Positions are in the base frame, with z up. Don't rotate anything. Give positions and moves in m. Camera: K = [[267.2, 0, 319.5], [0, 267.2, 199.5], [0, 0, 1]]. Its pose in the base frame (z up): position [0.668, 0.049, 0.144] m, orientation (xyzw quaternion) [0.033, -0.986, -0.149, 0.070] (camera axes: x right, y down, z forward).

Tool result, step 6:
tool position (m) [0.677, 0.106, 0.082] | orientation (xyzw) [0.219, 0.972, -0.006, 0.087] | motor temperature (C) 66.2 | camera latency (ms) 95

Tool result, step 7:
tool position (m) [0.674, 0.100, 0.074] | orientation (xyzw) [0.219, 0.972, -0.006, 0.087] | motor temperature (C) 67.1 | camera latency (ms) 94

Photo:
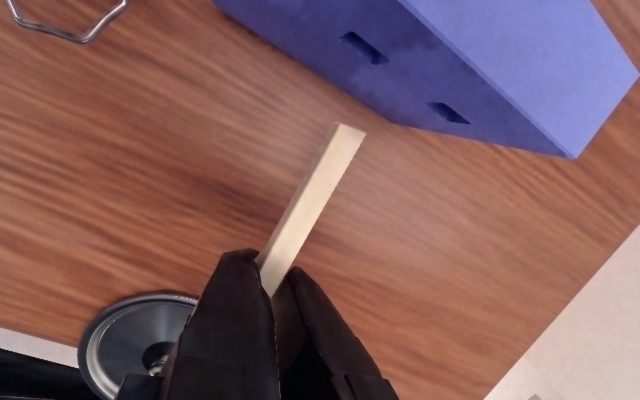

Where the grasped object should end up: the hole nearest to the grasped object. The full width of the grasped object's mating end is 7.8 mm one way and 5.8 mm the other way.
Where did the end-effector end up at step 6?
[0.677, 0.106, 0.082]

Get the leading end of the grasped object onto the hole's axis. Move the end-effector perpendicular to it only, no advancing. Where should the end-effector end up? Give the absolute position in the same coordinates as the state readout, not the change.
[0.679, 0.098, 0.067]
